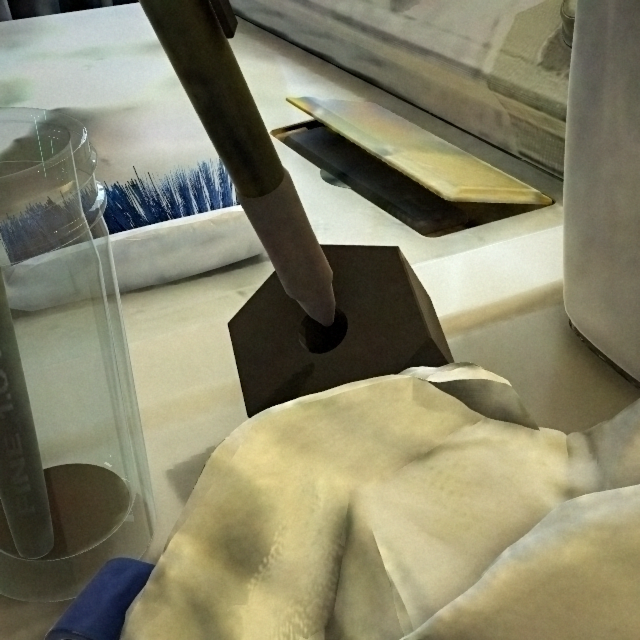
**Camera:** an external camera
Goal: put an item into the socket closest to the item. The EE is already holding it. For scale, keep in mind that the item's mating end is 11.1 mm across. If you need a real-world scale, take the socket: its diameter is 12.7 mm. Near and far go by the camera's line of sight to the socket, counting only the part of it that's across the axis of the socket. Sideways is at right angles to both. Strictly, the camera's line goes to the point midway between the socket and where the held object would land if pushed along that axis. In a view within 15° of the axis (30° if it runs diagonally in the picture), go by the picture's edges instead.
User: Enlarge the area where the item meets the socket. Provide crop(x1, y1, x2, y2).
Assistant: crop(230, 220, 410, 400)
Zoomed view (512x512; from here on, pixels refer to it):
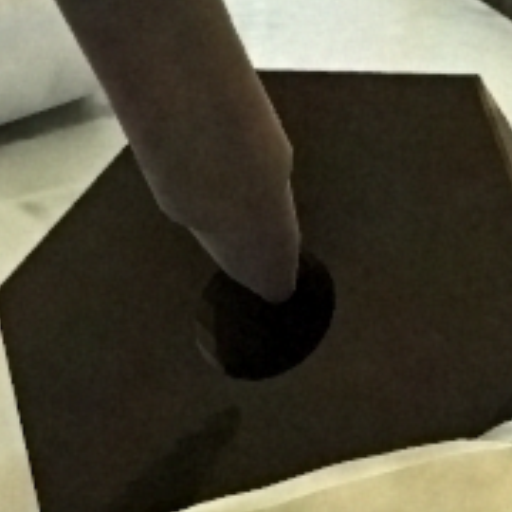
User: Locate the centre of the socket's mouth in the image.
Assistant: x=264, y=311
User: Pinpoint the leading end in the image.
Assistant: x=279, y=289
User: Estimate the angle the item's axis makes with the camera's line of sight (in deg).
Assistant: 39
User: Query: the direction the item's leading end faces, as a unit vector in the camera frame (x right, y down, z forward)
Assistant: [0.28, 0.57, 0.77]
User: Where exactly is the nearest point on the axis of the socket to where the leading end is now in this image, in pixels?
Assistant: x=236, y=279
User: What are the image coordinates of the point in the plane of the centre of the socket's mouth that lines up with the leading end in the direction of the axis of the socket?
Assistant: x=306, y=321
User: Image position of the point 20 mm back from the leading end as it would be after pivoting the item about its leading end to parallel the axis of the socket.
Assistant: x=179, y=173
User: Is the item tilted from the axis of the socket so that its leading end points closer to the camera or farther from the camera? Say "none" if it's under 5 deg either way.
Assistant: none
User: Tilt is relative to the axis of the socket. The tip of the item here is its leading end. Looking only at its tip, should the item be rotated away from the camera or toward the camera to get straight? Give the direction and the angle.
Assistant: Away from the camera, 3°
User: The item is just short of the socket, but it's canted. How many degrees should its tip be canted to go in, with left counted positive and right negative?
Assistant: -10°
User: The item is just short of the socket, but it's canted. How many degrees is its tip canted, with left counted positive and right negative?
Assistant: +10°
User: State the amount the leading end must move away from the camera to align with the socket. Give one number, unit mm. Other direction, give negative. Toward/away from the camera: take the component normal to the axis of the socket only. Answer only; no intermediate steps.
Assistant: 4
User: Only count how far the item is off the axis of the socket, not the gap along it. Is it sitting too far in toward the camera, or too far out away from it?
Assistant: Too far in toward the camera
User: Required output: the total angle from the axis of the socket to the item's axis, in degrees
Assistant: 10
